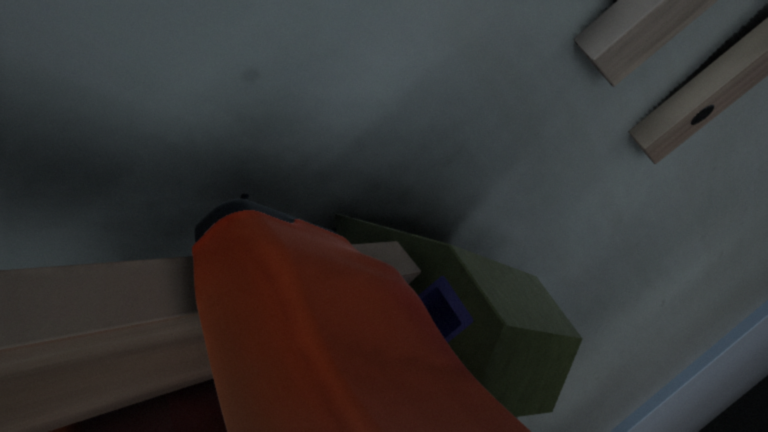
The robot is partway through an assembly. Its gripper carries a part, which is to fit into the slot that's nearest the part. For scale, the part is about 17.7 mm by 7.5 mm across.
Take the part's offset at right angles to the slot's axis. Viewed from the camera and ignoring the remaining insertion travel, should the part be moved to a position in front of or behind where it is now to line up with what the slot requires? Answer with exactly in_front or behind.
in_front
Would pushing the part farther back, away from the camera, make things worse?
Yes
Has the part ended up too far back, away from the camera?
Yes
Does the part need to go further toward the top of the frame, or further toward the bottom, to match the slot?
Further toward the bottom
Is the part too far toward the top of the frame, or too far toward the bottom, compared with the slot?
Too far toward the top
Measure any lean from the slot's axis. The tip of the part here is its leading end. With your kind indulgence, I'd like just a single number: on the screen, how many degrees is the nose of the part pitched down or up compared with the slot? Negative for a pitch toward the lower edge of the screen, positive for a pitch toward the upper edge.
+10°
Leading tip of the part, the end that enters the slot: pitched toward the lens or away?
Away
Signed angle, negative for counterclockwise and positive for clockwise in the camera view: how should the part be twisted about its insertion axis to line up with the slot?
2°
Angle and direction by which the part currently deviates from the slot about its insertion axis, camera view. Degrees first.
2° counterclockwise
